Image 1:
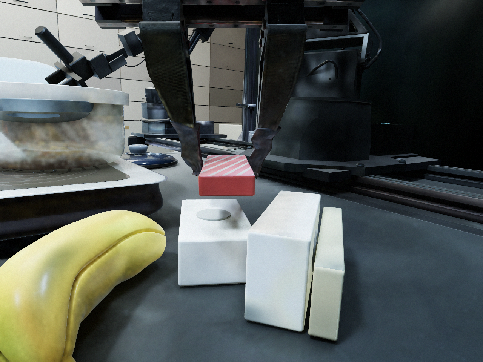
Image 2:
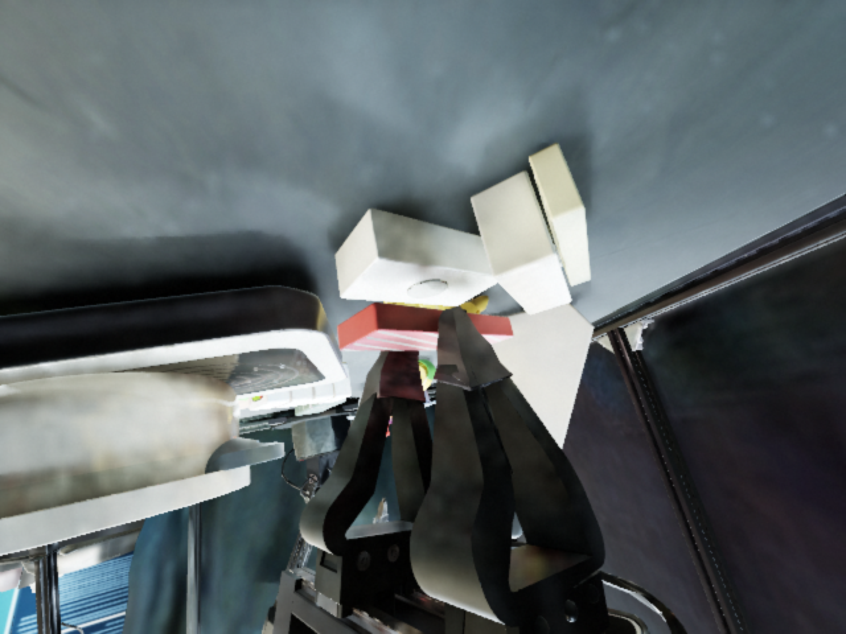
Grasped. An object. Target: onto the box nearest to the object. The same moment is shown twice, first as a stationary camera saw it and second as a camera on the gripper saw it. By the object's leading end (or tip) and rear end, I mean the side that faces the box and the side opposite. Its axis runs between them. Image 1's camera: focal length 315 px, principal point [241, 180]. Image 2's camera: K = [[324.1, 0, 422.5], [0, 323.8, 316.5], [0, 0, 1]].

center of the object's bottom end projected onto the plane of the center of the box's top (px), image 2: [425, 281]
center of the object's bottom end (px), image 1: [226, 179]
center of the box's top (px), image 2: [428, 290]
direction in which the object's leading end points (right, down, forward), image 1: [0.00, 0.98, 0.20]
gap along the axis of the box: 17.7 mm
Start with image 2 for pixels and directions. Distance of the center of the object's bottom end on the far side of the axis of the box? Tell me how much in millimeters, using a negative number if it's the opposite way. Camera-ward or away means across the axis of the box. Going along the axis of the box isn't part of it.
-9.8
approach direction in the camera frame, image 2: [-0.19, -0.93, 0.30]
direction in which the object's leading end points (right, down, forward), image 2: [-0.17, -0.94, 0.28]
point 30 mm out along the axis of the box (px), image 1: [215, 158]
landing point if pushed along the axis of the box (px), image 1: [226, 209]
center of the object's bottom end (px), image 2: [434, 320]
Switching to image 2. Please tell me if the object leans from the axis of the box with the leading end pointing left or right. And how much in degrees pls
1.1 deg right
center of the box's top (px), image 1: [214, 213]
